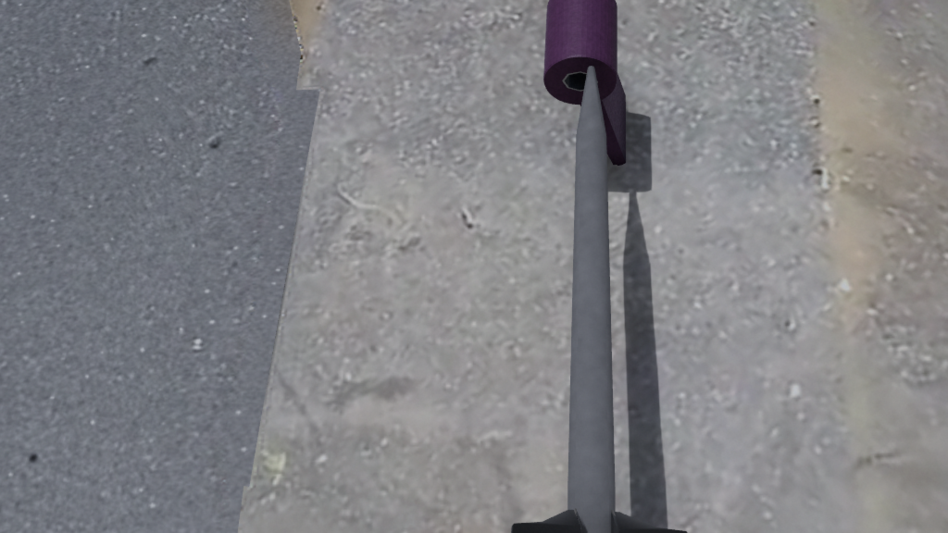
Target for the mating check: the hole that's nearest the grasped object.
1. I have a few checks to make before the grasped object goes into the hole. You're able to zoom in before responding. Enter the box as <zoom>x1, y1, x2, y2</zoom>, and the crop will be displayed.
<zoom>500, 0, 650, 150</zoom>
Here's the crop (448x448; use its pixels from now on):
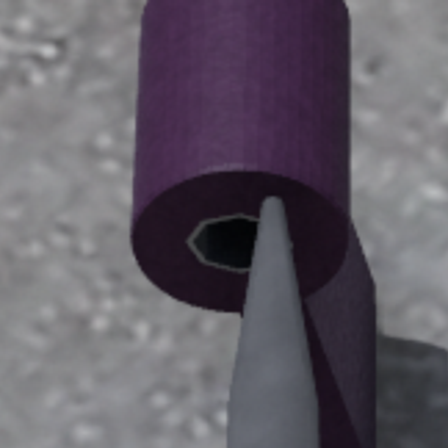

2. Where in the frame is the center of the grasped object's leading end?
(272, 204)

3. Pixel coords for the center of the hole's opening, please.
(239, 243)

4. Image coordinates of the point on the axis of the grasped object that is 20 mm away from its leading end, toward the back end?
(272, 362)

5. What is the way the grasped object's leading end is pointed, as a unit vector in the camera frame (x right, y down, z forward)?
[0.06, -0.82, 0.58]

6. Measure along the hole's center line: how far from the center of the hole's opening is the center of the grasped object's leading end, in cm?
0.09 cm

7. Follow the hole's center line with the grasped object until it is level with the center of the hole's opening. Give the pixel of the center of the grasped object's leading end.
(273, 197)

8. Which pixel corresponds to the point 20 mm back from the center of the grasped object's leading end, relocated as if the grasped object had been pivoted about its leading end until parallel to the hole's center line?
(269, 373)

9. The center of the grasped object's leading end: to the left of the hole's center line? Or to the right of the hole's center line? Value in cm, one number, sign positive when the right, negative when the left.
0.30

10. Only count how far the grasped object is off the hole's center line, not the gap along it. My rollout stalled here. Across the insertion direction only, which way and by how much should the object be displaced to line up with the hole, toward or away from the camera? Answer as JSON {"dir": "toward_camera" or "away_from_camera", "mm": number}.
{"dir": "away_from_camera", "mm": 6.5}

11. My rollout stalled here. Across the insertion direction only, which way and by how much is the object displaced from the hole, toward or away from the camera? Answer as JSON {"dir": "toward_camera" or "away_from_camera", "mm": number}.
{"dir": "toward_camera", "mm": 6.5}

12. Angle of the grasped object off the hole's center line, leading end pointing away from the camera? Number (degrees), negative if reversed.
4
